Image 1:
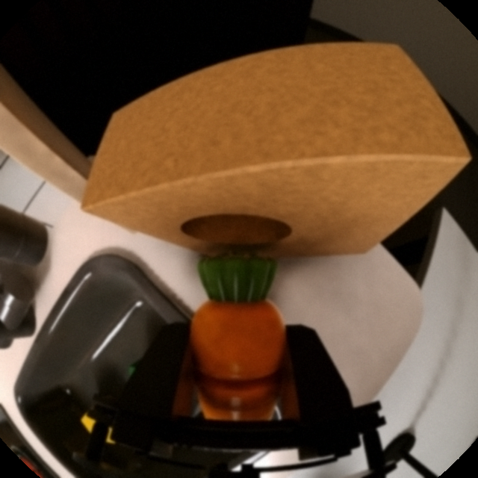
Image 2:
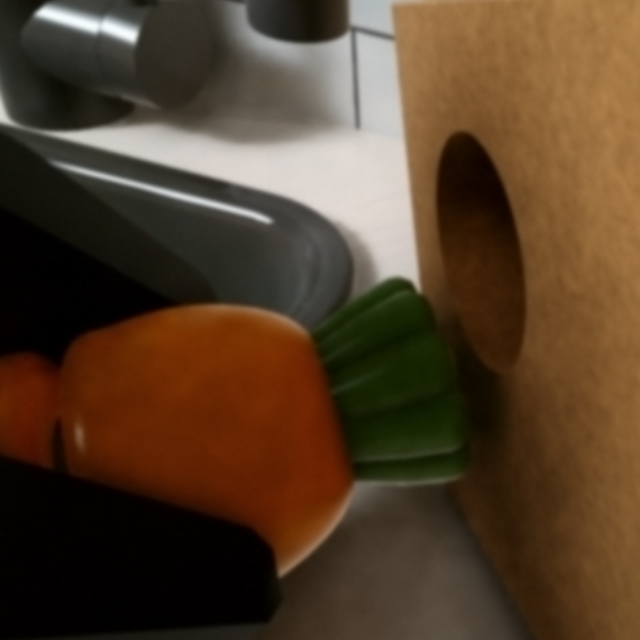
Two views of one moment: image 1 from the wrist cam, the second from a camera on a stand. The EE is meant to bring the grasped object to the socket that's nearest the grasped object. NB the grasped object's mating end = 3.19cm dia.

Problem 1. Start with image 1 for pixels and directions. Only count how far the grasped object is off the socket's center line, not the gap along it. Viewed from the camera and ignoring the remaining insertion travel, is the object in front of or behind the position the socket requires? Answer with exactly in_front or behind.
behind
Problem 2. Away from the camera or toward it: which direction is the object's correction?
Toward the camera.
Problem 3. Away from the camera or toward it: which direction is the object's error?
Away from the camera.
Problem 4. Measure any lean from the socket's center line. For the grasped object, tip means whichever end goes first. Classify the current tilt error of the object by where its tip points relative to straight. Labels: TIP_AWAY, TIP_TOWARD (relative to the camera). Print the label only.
TIP_TOWARD
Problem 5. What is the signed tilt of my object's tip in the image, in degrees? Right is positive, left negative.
-2°
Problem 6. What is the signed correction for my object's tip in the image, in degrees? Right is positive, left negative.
2°
